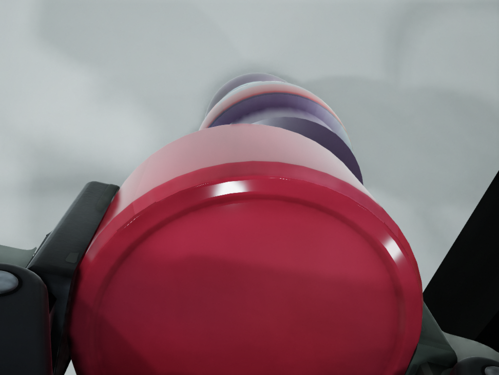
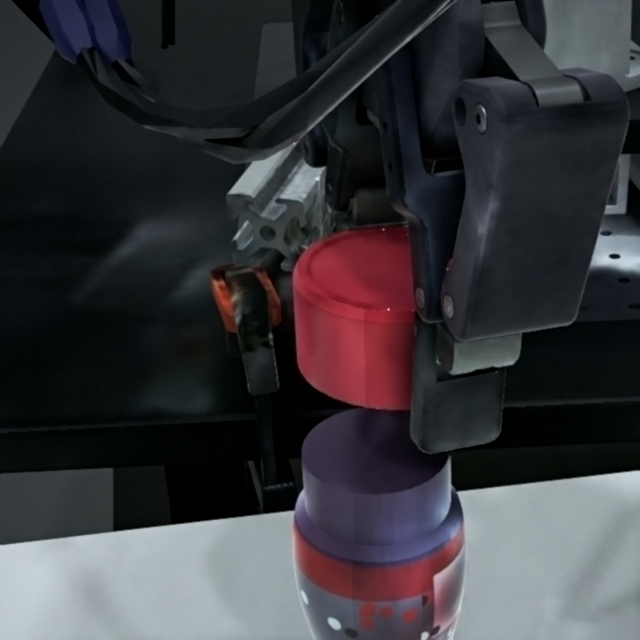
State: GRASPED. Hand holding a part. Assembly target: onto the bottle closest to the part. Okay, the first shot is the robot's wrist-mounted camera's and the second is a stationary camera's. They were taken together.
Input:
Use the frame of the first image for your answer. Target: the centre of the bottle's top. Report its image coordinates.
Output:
[282, 198]

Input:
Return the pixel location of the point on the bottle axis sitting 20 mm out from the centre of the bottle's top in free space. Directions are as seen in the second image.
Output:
[373, 389]

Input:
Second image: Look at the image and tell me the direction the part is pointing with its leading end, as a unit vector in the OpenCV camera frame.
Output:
[0.03, 0.88, 0.47]

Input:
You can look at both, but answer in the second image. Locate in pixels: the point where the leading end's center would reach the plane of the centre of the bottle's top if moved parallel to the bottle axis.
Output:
[398, 469]

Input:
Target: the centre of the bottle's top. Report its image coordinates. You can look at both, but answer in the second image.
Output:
[375, 448]

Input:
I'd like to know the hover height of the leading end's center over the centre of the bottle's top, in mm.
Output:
36.0 mm

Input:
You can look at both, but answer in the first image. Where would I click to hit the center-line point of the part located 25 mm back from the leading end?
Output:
[248, 331]

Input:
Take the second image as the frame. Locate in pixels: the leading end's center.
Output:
[396, 359]

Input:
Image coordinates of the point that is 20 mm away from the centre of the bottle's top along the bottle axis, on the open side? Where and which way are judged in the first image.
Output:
[291, 225]

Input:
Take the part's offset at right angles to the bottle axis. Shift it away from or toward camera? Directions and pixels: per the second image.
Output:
Away

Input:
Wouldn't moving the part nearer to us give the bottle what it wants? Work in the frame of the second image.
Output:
No

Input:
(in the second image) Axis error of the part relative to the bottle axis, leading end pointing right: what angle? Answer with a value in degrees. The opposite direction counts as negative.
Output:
-1

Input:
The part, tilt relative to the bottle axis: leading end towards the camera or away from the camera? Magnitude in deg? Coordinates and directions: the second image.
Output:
Towards, 3°

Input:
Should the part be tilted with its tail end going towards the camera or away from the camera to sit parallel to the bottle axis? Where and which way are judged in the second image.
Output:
Towards

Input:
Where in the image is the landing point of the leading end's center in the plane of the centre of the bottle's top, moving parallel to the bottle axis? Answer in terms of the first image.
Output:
[236, 197]

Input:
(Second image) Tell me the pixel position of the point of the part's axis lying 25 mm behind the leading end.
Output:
[395, 272]

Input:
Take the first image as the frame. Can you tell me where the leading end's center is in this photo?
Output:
[239, 254]
